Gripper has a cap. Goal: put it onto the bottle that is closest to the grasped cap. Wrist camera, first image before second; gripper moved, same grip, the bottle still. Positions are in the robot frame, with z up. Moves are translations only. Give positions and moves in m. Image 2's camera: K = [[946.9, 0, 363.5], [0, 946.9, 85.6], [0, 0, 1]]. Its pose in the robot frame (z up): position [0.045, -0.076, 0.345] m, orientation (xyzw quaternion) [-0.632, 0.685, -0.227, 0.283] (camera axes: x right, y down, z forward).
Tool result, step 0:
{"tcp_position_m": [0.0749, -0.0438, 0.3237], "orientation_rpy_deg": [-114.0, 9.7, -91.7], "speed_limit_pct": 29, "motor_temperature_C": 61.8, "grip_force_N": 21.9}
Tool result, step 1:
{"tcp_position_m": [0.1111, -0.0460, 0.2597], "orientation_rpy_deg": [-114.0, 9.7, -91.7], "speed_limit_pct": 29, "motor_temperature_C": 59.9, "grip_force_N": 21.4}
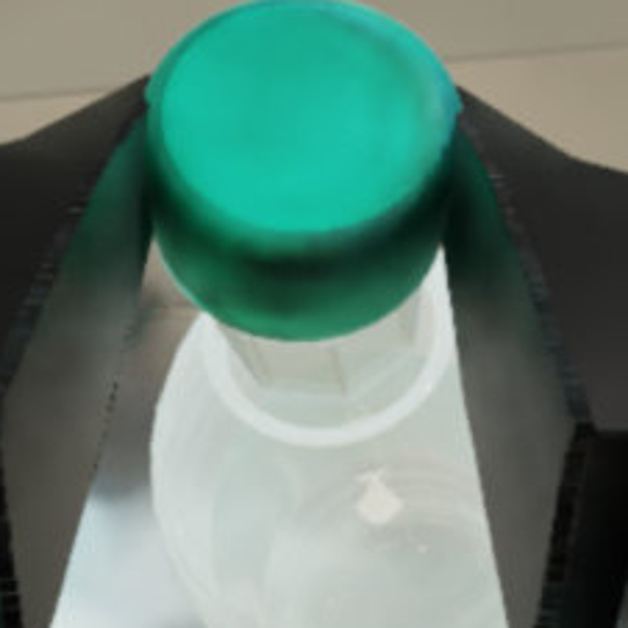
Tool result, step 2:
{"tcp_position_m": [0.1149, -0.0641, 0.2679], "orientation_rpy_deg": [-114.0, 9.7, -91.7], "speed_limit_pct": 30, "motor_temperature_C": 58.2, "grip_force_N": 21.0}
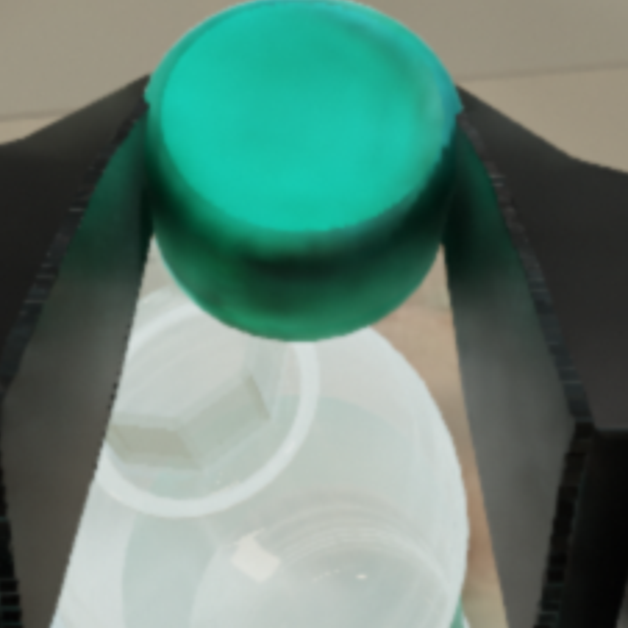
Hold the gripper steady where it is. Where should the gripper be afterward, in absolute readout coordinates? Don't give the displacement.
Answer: [0.1149, -0.0641, 0.2679]
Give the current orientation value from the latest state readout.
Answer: [-114.0, 9.7, -91.7]
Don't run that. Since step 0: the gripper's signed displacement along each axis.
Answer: [0.0400, -0.0203, -0.0558]
